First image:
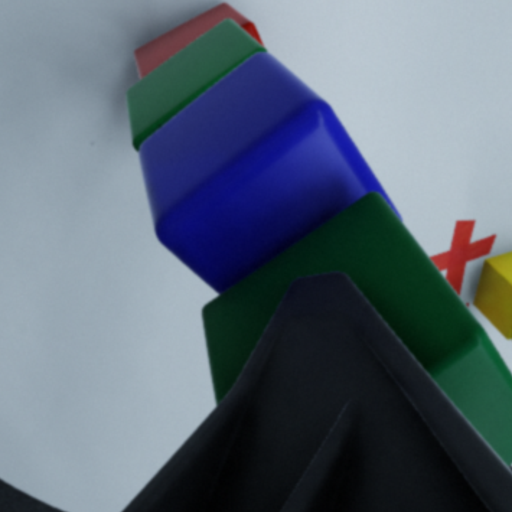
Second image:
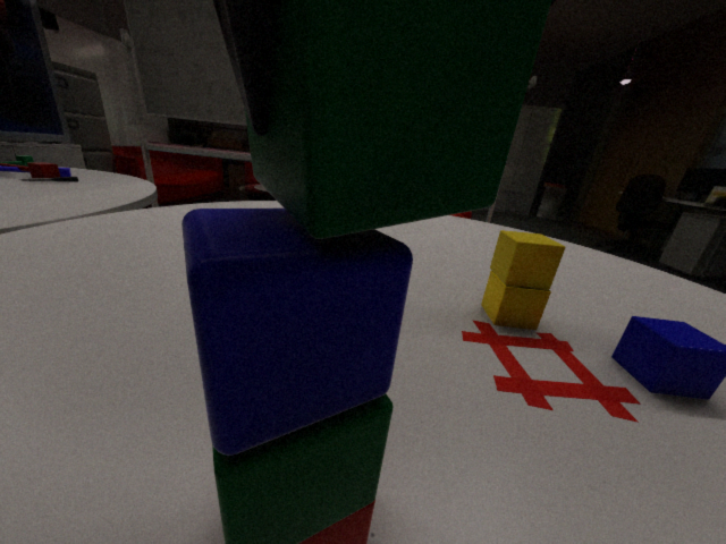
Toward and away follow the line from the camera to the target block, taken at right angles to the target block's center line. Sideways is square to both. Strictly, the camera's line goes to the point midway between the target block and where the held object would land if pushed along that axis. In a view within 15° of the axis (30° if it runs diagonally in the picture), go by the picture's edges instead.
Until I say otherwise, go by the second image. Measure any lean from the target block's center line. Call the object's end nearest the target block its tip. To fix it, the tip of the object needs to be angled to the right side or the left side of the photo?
It needs to be angled to the left side.

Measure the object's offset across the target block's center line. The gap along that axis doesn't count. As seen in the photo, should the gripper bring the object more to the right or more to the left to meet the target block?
It should bring it more to the left.

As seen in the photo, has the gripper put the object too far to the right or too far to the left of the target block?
It has put it too far to the right.

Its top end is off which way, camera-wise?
Toward the camera.

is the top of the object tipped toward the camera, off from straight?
yes

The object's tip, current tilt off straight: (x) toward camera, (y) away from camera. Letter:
y

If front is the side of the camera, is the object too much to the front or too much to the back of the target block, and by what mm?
Too much to the back, 5.1 mm.

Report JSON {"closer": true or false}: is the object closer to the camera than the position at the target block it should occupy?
{"closer": false}

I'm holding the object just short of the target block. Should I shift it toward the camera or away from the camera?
I should shift it toward the camera.
